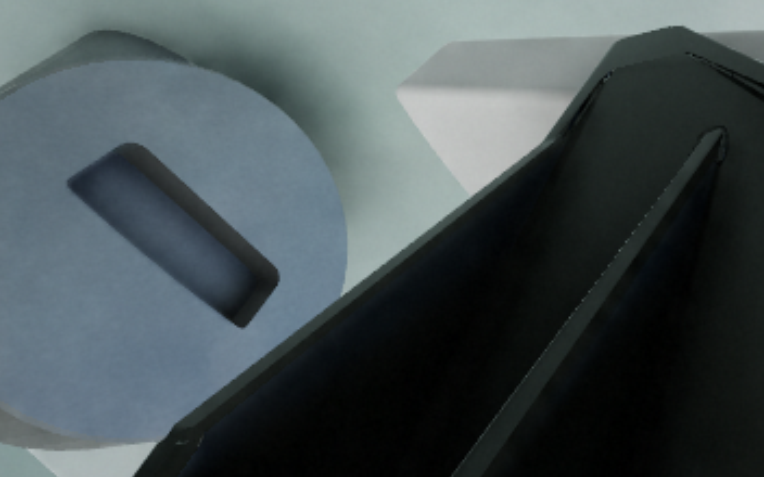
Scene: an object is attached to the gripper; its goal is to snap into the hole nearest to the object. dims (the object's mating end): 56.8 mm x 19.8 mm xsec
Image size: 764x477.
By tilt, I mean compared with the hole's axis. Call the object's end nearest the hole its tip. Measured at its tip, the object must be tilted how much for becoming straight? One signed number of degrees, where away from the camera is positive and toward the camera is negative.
-15°
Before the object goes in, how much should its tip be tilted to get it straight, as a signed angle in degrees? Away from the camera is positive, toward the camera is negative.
-15°
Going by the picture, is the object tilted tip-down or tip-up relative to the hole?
tip-up
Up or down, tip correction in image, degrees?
Down 15°
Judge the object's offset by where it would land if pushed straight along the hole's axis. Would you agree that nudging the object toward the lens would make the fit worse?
No
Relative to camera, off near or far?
Far
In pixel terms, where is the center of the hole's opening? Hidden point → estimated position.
[188, 237]
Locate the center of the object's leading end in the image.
[483, 156]
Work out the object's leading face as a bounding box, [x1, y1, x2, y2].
[387, 43, 556, 255]
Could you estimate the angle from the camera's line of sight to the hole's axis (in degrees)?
32
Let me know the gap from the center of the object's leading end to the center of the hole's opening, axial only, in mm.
97.2
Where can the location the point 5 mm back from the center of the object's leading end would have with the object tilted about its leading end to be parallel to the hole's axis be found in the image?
[501, 151]
